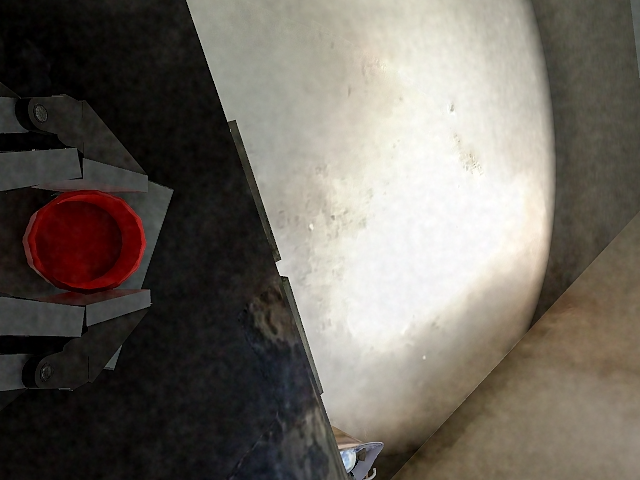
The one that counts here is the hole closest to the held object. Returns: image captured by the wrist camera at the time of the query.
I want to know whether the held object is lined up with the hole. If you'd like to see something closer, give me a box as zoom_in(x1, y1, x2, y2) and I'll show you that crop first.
zoom_in(0, 170, 210, 380)
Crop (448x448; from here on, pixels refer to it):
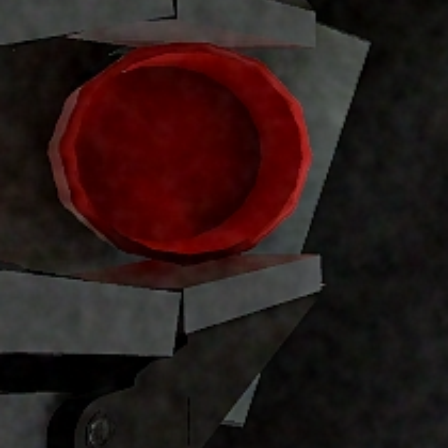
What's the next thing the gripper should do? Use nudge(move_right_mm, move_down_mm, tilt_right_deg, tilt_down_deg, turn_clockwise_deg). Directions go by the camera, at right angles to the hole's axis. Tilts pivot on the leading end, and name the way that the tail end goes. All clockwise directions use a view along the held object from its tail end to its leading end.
nudge(1.8, -2.7, 0, 0, 0)
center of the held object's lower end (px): (166, 154)
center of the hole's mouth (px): (174, 139)
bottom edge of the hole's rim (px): (174, 239)
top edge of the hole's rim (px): (174, 40)
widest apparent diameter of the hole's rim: 226 px
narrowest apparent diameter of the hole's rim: 197 px
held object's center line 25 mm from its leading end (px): (193, 153)
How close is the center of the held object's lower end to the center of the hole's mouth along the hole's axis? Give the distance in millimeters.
Can't tell exactly from nearly end-on: probably 0 to 17 mm. A look from the side would settle it.
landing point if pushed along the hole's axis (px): (163, 154)
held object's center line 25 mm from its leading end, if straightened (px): (193, 155)
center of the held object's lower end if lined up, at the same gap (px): (177, 139)
